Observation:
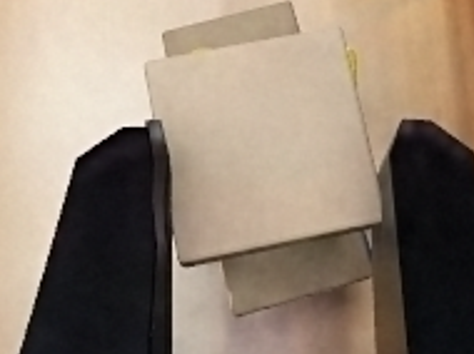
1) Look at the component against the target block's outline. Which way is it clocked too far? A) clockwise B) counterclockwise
B

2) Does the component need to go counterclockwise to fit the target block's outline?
No

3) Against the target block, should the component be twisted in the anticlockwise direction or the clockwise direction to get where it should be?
clockwise

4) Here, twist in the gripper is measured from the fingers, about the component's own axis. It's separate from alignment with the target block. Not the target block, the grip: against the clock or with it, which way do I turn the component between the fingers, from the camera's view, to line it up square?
with

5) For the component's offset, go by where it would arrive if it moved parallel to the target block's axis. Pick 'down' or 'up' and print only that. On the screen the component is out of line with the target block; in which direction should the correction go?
up

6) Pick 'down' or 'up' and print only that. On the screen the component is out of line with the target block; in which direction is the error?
down

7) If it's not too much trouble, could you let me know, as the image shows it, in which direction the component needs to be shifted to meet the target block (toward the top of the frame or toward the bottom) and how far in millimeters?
Toward the top of the frame, 8.1 mm

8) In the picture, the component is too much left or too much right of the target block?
Too much left

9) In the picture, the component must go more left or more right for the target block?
More right
